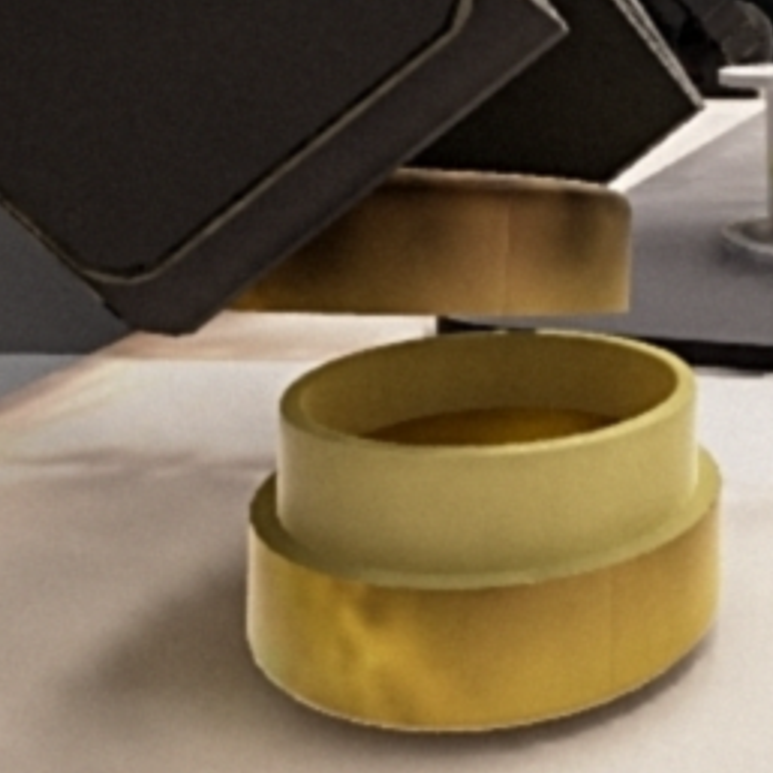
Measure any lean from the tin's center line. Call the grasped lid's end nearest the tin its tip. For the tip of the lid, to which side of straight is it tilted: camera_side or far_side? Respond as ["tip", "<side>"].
["tip", "camera_side"]
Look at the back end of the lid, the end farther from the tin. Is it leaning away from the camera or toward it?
Away
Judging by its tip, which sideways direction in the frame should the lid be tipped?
Right
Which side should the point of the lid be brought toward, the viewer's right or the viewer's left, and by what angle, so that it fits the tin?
The viewer's right, 4°
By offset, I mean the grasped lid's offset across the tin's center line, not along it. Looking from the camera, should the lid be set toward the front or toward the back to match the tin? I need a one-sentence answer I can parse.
It should be set toward the front.
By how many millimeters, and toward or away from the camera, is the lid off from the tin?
2.0 mm away from the camera.
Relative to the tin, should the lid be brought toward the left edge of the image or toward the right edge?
It should be brought toward the right edge.
